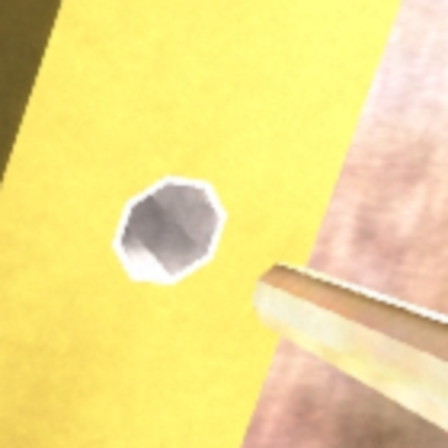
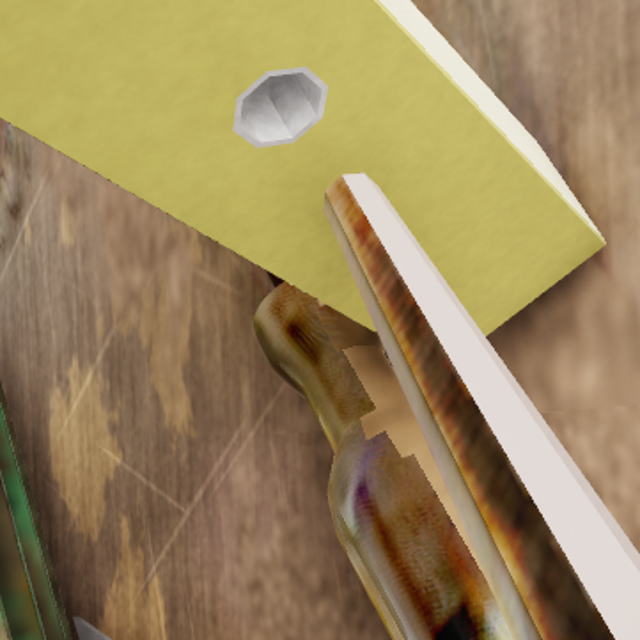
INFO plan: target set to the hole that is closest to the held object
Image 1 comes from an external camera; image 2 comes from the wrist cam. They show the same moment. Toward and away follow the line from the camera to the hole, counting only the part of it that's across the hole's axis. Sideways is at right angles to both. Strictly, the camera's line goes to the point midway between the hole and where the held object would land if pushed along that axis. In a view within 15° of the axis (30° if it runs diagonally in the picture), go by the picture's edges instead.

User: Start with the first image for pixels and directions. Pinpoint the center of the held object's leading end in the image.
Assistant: (280, 295)
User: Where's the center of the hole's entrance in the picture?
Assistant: (170, 230)
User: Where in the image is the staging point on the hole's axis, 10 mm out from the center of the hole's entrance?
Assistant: (214, 279)
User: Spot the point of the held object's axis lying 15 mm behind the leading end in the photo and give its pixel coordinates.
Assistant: (375, 338)
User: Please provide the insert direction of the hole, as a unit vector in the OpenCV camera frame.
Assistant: [-0.47, -0.41, 0.78]
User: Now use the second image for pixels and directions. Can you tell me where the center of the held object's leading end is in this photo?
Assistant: (350, 197)
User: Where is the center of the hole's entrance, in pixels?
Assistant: (280, 108)
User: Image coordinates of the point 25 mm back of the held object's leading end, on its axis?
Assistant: (442, 359)
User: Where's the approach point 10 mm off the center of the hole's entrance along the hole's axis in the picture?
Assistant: (317, 172)
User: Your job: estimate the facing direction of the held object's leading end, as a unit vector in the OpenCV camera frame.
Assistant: [-0.39, -0.69, 0.61]
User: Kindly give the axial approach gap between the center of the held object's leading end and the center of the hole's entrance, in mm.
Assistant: 17
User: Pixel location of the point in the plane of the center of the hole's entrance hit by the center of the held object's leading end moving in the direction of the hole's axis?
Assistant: (284, 83)
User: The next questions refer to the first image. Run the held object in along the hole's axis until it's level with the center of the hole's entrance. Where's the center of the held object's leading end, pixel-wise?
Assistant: (200, 210)
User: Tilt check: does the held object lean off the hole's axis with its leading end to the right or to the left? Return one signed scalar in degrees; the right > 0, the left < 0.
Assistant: -13
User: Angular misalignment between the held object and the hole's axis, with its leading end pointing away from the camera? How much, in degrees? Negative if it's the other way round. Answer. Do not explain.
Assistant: 4
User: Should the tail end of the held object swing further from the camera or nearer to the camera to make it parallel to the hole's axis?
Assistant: further
